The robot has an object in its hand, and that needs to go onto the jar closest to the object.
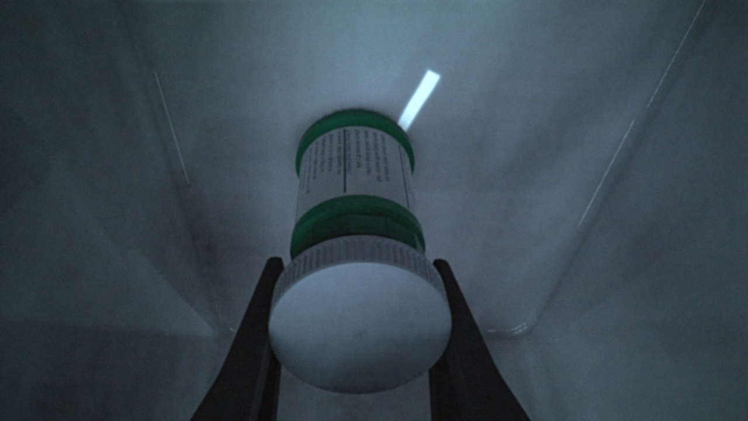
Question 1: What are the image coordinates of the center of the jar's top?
(358, 279)

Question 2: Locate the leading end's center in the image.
(359, 306)

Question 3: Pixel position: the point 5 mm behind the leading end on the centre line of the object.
(360, 321)

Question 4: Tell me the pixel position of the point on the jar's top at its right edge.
(427, 277)

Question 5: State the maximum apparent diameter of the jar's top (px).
137

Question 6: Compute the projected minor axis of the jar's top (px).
84

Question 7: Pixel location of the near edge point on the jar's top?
(357, 232)

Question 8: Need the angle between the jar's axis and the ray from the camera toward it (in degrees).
53

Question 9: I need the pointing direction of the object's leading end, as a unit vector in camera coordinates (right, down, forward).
[-0.05, -0.51, 0.86]

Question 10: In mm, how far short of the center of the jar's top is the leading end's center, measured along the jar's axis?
9.3 mm

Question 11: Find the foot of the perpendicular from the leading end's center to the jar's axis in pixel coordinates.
(359, 310)

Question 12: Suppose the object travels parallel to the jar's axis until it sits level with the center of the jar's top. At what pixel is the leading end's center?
(358, 275)

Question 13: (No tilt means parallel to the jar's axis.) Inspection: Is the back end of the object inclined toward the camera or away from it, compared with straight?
The back end is inclined 13° toward the camera.

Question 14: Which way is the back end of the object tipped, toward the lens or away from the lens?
Toward the lens

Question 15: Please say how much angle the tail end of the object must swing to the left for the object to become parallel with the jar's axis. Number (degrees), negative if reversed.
0

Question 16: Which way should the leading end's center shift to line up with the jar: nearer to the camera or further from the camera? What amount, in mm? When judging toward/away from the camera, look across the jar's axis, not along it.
1.7 mm further

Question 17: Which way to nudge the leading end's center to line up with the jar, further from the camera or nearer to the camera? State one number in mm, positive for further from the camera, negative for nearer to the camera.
+1.7
